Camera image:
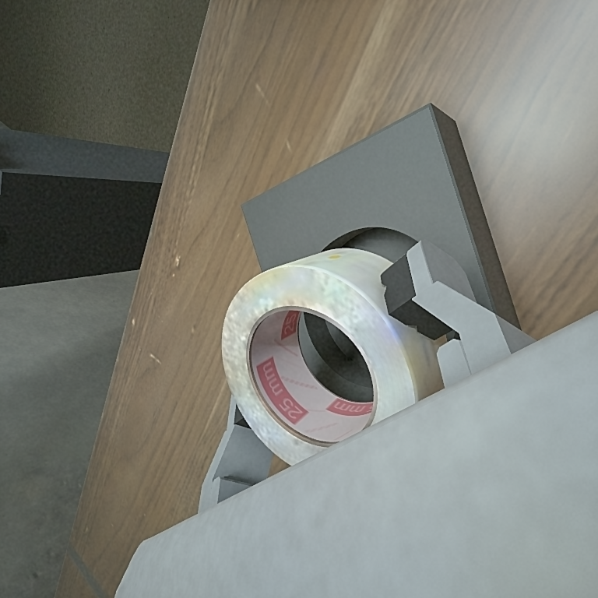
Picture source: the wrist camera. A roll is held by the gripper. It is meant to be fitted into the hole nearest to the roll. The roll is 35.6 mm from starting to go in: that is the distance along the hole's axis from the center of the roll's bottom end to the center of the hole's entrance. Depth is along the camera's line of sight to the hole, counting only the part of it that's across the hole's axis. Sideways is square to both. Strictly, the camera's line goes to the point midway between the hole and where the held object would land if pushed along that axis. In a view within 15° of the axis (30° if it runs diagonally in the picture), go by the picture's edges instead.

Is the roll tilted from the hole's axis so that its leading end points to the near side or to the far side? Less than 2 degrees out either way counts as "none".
Near side

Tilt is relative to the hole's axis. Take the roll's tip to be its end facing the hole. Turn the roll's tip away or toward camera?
away
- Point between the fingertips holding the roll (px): (326, 332)
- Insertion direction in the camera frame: [0.55, -0.17, 0.82]

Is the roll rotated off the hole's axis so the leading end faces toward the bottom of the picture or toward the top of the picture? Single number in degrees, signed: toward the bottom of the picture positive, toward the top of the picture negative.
-4

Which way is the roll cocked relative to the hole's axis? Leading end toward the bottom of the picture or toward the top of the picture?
Up
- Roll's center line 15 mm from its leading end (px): (327, 361)
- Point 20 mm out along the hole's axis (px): (349, 320)

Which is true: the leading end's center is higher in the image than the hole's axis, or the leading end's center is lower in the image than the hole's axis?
Lower

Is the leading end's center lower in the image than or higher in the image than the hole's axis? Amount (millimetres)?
8 mm lower
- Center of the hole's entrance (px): (370, 310)

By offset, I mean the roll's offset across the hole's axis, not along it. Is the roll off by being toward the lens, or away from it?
Toward the lens, 5 mm.

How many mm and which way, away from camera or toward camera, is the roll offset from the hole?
5 mm toward the camera.
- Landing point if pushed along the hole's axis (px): (388, 322)
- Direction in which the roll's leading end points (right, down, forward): [0.57, -0.26, 0.78]
